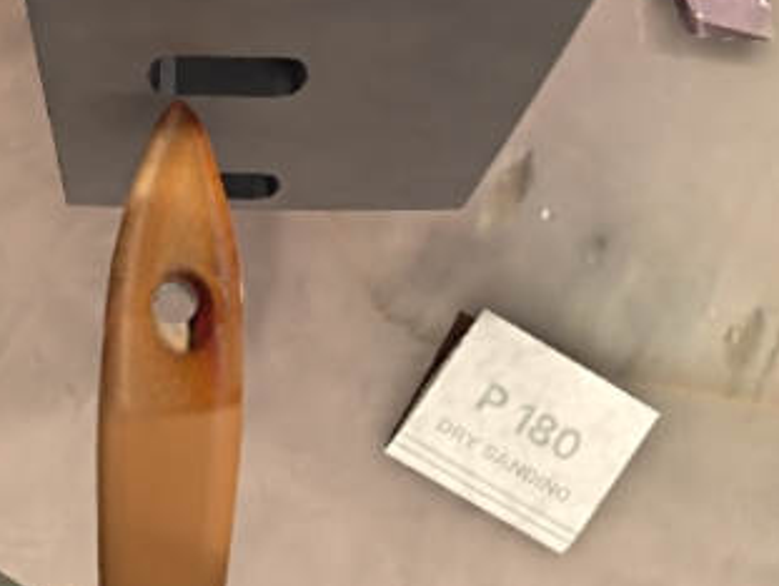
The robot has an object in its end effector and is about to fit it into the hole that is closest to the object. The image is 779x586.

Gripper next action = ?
Swing the object's back end 5° to the near side, pivoting on its leading end. Shift the object 7 mm right and 6 mm to the near side. Then slide it straight in.
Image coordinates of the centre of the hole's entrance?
(227, 77)
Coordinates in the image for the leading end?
(179, 102)
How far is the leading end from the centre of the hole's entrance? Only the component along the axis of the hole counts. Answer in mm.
1 mm
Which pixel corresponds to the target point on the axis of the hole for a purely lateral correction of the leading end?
(227, 84)
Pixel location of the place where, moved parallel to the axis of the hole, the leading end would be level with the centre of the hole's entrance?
(179, 95)
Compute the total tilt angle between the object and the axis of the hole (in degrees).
5°
